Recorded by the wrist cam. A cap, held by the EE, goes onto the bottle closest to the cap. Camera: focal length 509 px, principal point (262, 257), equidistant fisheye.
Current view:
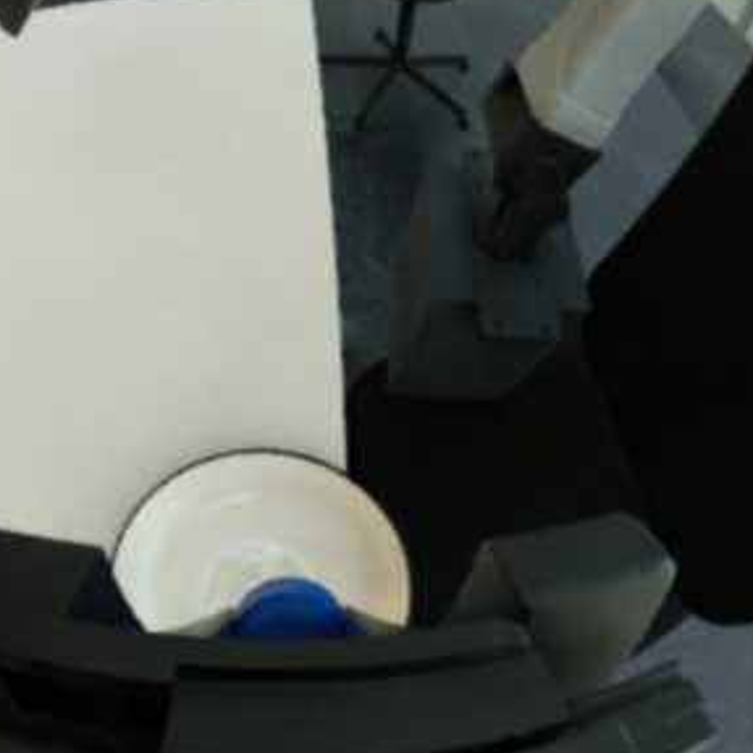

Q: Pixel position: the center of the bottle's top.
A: (241, 615)

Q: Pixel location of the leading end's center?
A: (288, 624)

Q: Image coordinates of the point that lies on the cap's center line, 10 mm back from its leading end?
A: (289, 637)

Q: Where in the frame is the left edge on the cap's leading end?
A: (233, 624)

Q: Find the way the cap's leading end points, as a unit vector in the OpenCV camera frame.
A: [0.04, 0.33, 0.94]

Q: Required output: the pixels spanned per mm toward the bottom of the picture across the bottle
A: 2.6

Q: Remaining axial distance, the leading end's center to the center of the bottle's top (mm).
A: Hard to tell when looking along the axis: about 23 to 44 mm. A look from the side would help.

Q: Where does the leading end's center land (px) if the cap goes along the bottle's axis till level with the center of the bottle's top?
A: (289, 612)

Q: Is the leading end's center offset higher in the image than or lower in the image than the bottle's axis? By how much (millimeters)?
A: 1.0 mm higher

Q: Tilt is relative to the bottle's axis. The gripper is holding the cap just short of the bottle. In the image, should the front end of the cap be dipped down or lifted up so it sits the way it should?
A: down

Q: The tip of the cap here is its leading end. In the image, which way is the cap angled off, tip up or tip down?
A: Tip up
